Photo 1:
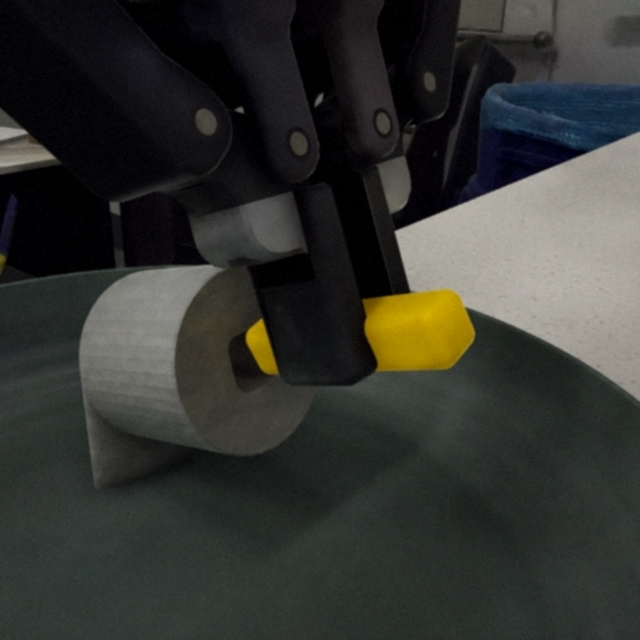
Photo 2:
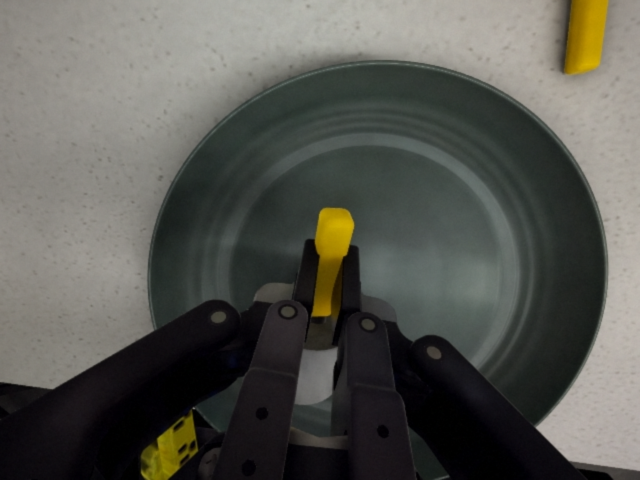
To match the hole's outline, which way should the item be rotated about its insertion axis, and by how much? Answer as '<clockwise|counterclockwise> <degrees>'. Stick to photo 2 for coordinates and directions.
clockwise 14
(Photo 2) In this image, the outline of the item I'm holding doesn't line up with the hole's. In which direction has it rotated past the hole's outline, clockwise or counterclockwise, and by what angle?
Counterclockwise, 14°.
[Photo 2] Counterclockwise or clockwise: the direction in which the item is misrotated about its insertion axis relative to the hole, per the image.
counterclockwise
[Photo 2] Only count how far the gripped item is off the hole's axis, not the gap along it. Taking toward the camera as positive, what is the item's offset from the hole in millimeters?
4.8 mm
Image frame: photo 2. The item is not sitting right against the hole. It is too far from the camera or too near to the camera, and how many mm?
Too near to the camera, by 4.8 mm.
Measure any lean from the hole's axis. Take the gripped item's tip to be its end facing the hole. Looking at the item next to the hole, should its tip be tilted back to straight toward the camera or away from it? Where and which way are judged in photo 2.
Its tip should be tilted back toward the camera.
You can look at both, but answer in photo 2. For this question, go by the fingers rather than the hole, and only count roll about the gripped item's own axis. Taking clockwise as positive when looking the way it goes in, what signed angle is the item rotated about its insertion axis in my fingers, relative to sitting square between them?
-14°
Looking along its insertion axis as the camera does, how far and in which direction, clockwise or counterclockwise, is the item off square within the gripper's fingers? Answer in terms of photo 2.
It's 14° counterclockwise off square in the fingers.
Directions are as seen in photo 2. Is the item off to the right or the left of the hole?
It's off to the right.
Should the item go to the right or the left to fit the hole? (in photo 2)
It should go to the left.
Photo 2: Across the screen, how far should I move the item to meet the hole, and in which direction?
2.0 mm to the left
